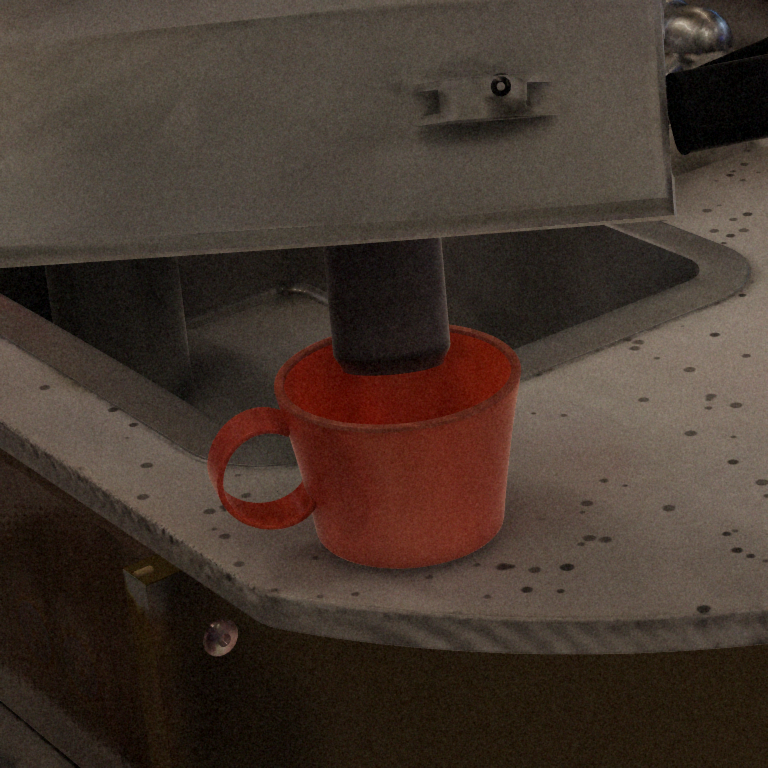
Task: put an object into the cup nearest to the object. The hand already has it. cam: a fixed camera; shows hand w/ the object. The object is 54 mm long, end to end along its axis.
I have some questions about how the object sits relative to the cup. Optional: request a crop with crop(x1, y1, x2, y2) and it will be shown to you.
crop(170, 180, 590, 600)
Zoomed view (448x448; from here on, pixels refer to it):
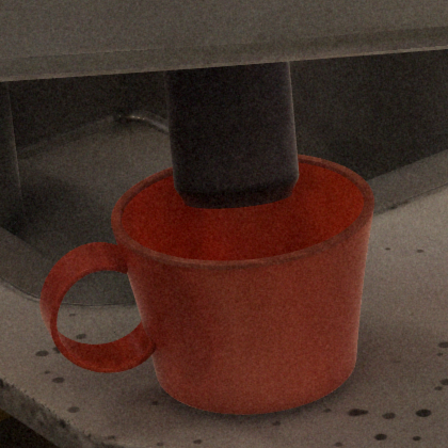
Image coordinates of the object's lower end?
(238, 198)
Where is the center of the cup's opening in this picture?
(242, 205)
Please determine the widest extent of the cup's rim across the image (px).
243
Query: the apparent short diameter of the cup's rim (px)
103
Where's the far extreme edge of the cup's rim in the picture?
(237, 155)
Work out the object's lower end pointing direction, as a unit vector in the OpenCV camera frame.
[0.09, 0.98, 0.17]
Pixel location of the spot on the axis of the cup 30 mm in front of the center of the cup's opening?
(231, 79)
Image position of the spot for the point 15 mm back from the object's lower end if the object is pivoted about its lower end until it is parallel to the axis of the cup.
(232, 135)
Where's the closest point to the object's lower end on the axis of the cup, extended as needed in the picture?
(240, 190)
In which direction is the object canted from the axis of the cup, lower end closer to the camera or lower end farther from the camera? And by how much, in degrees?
15.2° closer
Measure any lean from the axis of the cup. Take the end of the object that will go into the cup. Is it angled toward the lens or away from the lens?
Toward the lens
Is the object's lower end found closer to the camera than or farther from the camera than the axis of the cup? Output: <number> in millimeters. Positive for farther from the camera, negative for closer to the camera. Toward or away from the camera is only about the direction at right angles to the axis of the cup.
-4.2
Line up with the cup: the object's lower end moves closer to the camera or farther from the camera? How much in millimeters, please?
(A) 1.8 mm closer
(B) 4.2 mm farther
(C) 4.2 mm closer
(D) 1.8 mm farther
B
